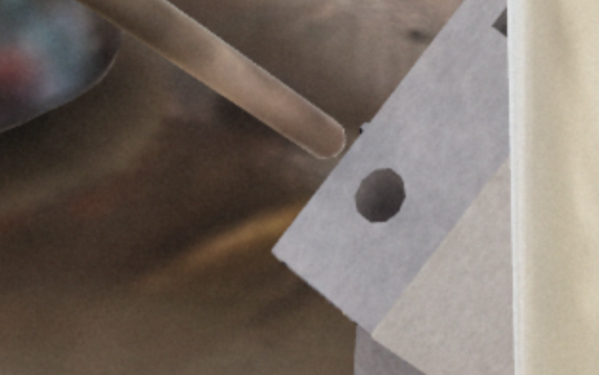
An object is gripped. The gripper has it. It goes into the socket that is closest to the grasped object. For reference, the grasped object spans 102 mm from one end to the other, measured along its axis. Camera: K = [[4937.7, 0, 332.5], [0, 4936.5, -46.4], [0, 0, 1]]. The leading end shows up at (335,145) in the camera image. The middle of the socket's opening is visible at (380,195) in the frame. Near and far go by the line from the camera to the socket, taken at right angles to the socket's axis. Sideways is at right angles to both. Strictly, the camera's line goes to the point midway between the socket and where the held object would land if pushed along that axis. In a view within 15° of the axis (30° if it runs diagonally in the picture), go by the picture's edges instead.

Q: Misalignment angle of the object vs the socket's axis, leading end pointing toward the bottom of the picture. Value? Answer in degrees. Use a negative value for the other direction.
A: -1
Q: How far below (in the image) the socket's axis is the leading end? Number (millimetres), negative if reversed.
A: -1.8
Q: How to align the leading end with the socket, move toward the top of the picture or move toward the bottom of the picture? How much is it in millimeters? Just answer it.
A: down, 1.8 mm
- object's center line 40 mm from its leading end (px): (152,23)
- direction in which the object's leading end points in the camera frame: [0.52, 0.37, 0.77]
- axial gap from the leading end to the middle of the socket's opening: 12.2 mm
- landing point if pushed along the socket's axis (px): (386,181)
